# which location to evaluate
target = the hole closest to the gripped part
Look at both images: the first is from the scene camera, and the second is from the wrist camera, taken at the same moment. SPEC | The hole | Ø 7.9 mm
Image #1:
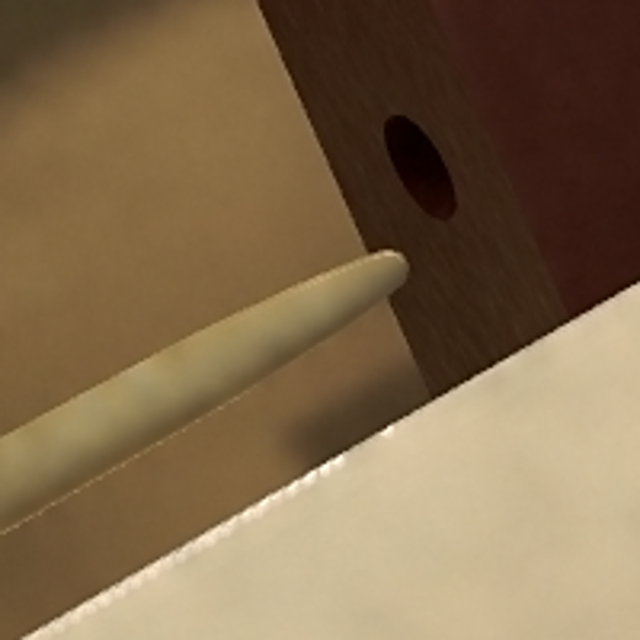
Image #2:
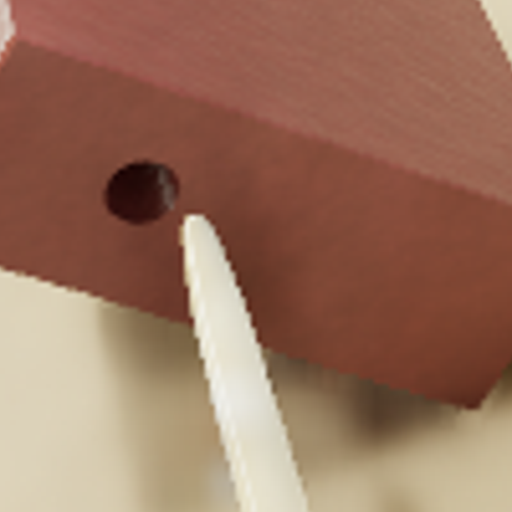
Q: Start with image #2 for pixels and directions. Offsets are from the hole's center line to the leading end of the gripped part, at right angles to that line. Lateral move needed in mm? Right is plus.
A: -4.4 mm
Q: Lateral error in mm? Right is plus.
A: 4.4 mm
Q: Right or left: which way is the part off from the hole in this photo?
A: It's off to the right.
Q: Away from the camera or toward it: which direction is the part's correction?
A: Toward the camera.
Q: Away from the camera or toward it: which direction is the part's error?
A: Away from the camera.
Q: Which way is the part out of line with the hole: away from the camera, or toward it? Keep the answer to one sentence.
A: It is out of line away from the camera.
